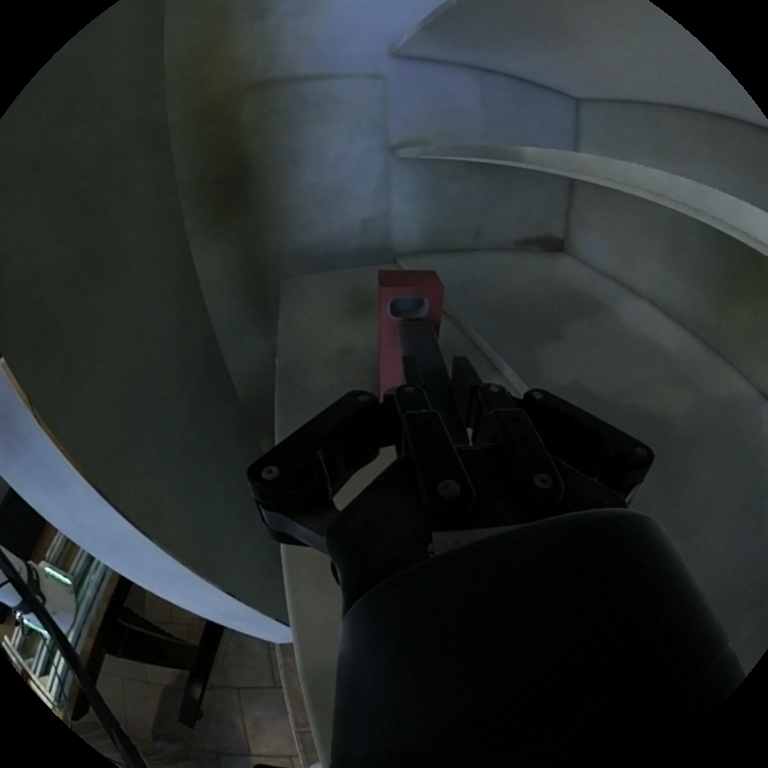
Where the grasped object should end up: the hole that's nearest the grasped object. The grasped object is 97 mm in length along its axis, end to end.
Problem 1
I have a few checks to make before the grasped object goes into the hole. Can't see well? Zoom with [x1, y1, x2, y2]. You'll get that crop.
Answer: [320, 280, 480, 440]
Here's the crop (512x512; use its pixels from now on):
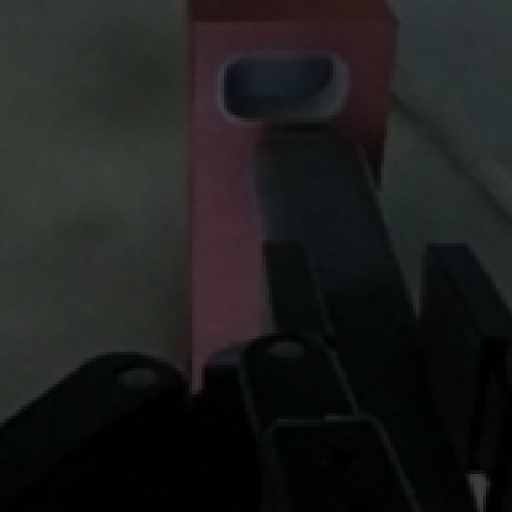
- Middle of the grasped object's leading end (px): (301, 151)
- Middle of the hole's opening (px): (282, 88)
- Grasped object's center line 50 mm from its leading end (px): (351, 330)
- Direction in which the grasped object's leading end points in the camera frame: [-0.11, -0.75, 0.65]
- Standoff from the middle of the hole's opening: 3 mm
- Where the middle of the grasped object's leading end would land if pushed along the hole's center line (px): (299, 145)

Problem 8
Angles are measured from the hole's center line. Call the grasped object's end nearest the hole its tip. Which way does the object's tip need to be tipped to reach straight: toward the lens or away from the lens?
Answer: Away from the lens, by 10°.

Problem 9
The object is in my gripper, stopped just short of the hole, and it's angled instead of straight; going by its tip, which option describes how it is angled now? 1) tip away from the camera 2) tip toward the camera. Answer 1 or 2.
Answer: 2

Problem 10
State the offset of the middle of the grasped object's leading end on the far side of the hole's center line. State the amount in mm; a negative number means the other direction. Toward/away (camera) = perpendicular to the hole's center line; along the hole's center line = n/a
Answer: 14

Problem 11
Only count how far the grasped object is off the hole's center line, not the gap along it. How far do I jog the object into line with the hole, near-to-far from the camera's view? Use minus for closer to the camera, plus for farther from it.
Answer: -14 mm

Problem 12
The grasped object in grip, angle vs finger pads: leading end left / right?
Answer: Left
